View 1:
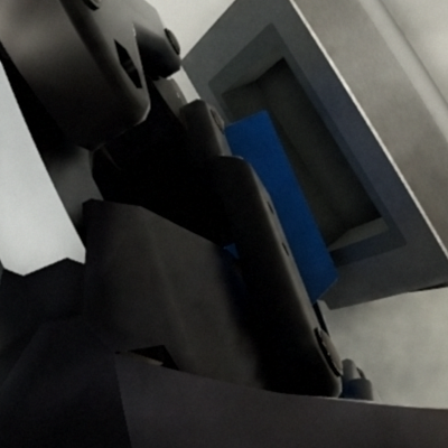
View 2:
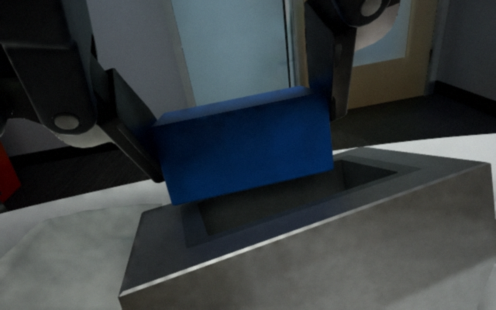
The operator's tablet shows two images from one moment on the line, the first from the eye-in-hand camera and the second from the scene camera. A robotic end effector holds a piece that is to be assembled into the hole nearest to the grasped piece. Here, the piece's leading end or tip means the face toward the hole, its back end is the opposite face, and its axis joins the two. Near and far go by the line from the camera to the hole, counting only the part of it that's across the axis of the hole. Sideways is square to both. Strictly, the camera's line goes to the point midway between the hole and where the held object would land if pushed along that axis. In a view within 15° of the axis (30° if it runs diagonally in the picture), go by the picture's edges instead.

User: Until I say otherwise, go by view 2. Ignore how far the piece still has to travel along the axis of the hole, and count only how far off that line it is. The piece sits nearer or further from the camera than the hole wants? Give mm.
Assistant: Further, 15 mm.
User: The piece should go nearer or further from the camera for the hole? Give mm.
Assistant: Nearer, 15 mm.
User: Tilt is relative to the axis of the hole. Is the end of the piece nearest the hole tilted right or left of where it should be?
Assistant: left
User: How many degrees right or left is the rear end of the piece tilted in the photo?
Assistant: 3° right.
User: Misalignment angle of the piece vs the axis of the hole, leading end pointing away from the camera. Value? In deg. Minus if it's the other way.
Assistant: 9
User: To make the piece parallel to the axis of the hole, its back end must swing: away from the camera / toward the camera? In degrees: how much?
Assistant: away, 9 deg
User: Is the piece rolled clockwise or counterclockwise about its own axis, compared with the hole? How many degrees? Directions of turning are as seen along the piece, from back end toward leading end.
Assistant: clockwise, 10 deg
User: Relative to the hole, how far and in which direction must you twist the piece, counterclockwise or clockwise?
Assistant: Twist it 10° counterclockwise.
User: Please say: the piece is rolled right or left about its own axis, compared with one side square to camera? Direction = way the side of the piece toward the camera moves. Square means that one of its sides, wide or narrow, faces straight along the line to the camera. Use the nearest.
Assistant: right
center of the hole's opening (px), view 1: (298, 157)
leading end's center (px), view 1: (271, 204)
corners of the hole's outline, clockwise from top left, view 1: (220, 94), (276, 44), (389, 229), (318, 255)
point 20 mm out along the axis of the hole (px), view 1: (255, 184)
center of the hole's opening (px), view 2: (289, 189)
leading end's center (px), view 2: (249, 173)
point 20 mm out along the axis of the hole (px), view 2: (277, 133)
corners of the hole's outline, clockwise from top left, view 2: (196, 203), (340, 159), (399, 172), (208, 236)
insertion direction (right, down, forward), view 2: [0.22, 0.96, 0.17]
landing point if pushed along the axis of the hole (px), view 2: (252, 185)
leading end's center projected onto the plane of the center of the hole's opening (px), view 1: (280, 198)
